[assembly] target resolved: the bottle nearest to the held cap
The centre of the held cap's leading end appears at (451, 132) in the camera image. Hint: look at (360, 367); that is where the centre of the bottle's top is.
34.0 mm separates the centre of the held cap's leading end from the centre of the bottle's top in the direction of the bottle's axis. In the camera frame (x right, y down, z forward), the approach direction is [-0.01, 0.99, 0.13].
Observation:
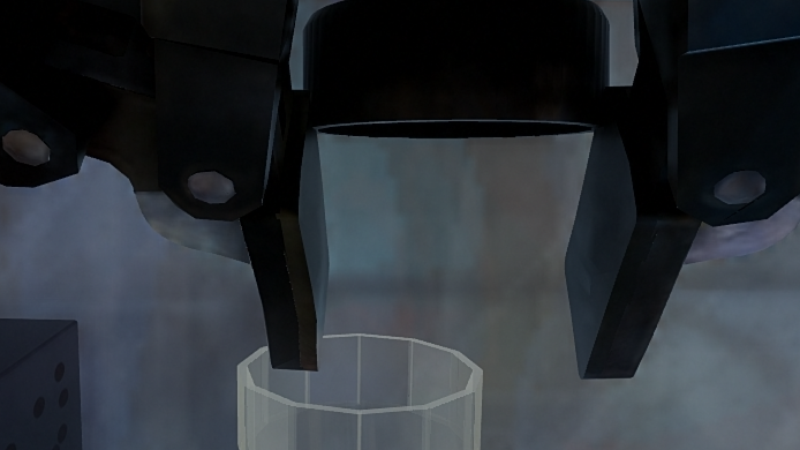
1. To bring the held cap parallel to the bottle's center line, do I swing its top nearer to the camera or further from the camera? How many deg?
Nearer, 5.2 deg
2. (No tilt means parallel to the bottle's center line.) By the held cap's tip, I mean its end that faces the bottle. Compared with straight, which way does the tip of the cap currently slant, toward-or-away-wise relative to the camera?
Toward the camera
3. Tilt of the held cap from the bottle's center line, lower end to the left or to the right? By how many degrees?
Right, 0.7 deg
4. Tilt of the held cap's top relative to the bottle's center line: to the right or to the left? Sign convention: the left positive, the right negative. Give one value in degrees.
0.7
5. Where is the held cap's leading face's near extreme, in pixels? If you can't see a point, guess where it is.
(461, 119)
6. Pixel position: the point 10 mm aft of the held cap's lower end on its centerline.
(452, 58)
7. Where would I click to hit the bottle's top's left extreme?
(239, 362)
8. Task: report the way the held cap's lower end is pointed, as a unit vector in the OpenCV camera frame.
[-0.01, 1.00, 0.04]
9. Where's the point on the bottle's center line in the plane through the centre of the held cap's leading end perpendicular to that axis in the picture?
(363, 131)
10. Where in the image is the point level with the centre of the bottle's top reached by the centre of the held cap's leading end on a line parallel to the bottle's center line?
(444, 371)
